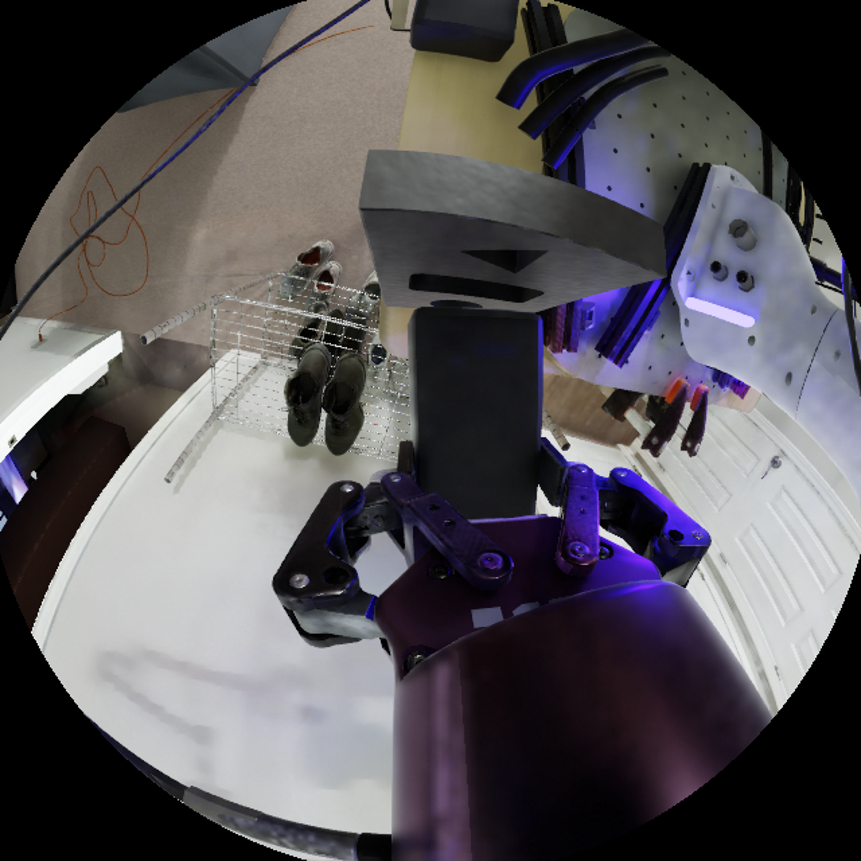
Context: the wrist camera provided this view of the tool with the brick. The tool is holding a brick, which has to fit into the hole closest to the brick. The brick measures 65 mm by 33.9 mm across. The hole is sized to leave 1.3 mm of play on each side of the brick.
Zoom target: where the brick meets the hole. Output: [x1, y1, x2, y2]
[310, 230, 640, 560]
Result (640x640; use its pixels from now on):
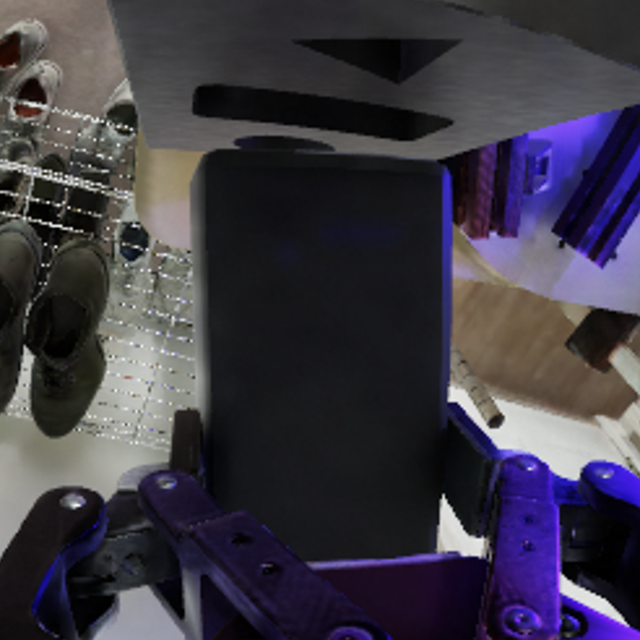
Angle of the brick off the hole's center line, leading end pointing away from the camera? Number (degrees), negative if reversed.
0
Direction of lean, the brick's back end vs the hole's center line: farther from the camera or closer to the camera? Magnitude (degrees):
0 degrees
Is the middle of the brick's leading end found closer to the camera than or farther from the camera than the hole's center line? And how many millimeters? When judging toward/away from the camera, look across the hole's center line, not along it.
Can't tell exactly from this view: probably between 12.0 mm closer and 0.0 mm. A closer look or another angle would help.
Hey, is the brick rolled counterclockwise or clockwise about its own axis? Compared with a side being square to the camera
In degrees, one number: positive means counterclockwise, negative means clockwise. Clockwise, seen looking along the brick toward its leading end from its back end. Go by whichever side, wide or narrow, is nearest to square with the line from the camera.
-17
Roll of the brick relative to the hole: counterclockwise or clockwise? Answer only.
Clockwise
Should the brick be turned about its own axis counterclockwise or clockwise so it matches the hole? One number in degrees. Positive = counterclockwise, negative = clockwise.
3
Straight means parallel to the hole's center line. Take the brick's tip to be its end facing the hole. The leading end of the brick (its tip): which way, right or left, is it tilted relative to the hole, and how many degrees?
Left, 5°
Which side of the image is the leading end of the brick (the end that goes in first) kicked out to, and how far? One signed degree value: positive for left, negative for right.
5°
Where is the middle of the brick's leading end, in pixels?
(316, 159)
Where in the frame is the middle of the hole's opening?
(318, 114)
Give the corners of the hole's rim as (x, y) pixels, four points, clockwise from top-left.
(195, 82), (462, 121), (409, 142), (190, 116)
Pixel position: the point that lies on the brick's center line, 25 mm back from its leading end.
(319, 253)
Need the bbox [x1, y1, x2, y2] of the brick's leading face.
[193, 145, 449, 173]
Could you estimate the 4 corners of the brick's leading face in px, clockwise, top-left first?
(204, 145), (449, 157), (400, 173), (193, 168)
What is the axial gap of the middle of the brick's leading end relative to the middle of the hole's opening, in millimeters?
13.4
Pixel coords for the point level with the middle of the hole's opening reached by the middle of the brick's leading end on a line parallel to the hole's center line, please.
(319, 111)
